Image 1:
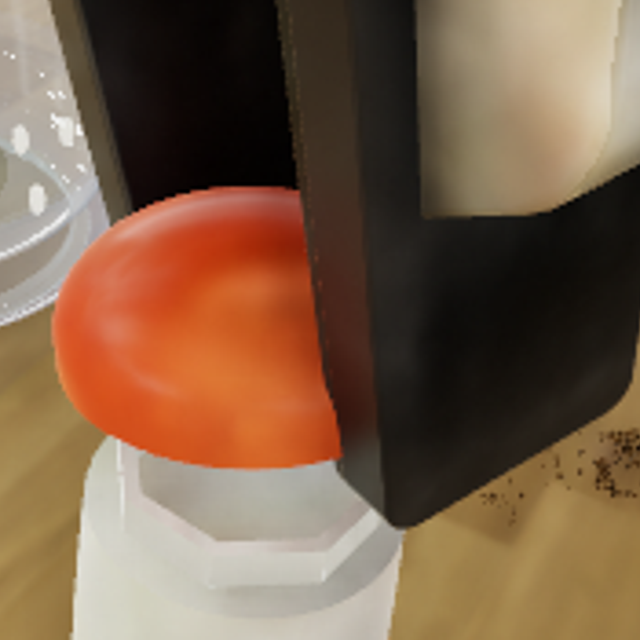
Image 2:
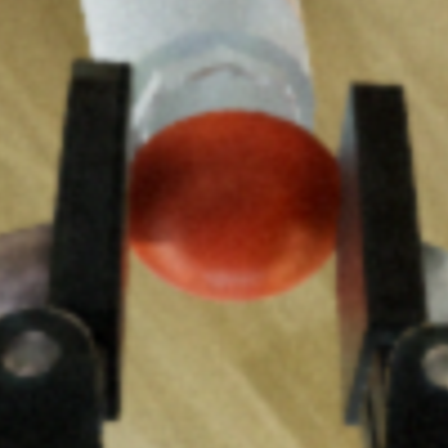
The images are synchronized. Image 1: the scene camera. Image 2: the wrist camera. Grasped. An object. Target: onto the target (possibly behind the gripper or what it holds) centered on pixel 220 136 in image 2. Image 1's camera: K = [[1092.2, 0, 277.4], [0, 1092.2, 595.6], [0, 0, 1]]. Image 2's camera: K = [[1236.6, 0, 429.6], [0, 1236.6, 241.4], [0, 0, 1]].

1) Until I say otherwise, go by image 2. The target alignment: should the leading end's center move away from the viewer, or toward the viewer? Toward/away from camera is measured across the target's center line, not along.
Toward

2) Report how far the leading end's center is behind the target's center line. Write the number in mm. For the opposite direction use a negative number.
+1.8

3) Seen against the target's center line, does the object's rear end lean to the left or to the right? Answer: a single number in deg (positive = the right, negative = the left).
-7

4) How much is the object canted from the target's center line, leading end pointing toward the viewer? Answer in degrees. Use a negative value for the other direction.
0

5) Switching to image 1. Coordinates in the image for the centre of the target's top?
[251, 457]

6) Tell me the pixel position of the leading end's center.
[251, 353]

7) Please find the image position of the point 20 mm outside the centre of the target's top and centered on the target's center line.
[277, 250]

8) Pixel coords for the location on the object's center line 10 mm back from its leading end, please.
[251, 230]

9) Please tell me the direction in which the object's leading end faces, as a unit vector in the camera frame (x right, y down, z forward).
[-0.01, 0.71, 0.71]

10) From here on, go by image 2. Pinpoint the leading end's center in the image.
[235, 197]

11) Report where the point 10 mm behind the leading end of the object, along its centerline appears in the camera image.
[236, 248]

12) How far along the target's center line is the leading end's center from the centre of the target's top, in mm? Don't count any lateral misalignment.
11.9 mm

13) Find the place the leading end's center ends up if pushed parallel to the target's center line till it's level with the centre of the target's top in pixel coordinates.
[224, 145]

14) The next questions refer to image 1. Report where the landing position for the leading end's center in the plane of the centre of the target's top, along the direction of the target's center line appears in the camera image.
[239, 467]

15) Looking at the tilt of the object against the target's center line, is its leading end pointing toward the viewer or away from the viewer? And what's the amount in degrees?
4° toward

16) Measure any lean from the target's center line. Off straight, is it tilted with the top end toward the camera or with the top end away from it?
Top away
